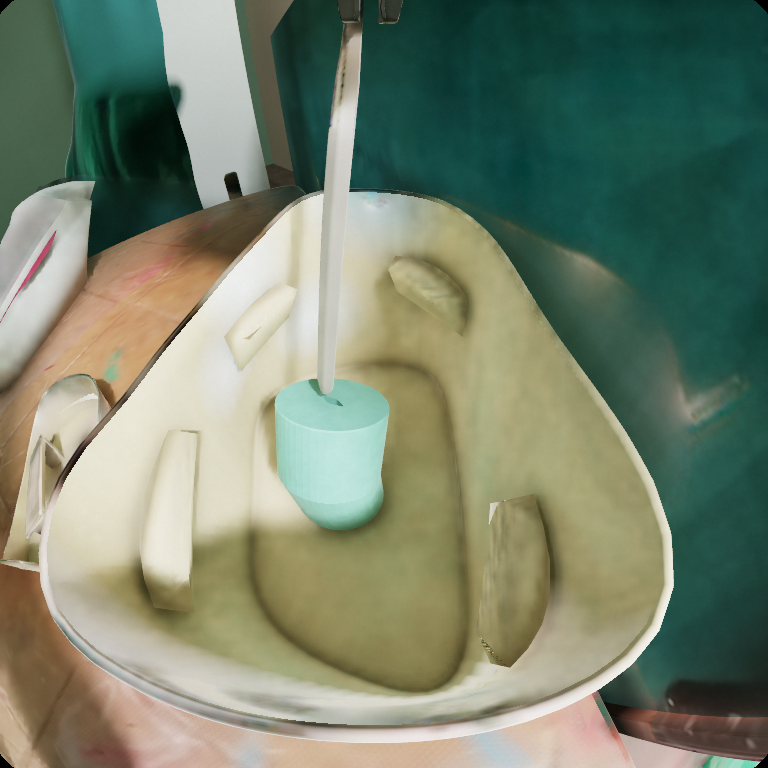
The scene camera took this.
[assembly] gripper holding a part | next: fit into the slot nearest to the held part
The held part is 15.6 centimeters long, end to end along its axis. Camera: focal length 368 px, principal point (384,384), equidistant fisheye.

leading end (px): (324,393)
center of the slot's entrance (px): (332,401)
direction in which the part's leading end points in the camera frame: [-0.10, 0.84, 0.53]
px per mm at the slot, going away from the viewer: 1.2
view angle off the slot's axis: 63°
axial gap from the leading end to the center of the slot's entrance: 4.2 mm
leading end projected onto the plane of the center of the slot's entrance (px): (324,402)
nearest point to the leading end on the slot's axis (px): (333,391)
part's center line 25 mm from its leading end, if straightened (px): (328,330)
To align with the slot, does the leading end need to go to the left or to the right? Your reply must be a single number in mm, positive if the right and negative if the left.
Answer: 3.2
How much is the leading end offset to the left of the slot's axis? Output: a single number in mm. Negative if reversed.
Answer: 3.2
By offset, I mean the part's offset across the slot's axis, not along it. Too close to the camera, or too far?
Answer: Too close.
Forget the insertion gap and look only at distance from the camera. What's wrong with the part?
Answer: Too close to the camera.
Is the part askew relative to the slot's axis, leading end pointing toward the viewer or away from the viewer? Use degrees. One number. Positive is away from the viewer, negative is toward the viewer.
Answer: 8
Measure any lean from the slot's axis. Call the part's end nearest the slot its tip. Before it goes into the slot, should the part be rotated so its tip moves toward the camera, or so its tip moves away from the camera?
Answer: It should be rotated so its tip moves toward the camera.
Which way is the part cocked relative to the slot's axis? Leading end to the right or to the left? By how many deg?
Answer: right, 2°
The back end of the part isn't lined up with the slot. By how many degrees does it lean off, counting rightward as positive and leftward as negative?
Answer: -2°
